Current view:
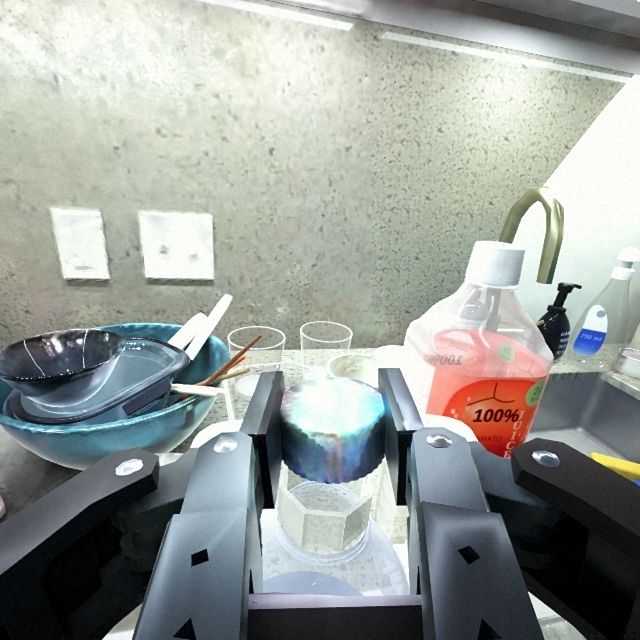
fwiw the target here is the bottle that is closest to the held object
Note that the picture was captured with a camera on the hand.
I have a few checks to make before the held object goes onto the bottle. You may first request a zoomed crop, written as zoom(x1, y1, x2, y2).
zoom(220, 400, 410, 590)
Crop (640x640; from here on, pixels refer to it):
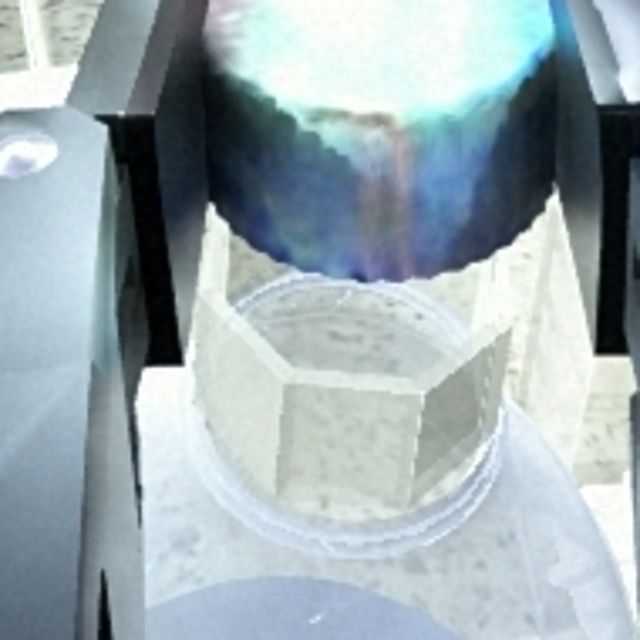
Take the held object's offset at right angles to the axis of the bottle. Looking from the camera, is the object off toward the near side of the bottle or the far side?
Far side
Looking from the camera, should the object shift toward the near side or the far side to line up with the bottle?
Near side
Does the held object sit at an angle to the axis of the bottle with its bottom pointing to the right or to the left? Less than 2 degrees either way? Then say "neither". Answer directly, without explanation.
Right
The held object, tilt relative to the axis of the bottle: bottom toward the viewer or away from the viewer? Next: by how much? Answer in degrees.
1 degree toward
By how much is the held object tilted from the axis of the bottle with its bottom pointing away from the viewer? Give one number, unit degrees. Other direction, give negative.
-1
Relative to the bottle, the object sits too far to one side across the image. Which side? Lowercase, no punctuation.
right
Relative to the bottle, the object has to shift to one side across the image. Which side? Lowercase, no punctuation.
left
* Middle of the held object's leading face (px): (378, 151)
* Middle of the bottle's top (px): (358, 258)
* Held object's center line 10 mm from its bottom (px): (376, 60)
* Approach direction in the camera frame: [-0.08, 0.93, 0.36]
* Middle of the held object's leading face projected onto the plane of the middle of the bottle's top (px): (375, 179)
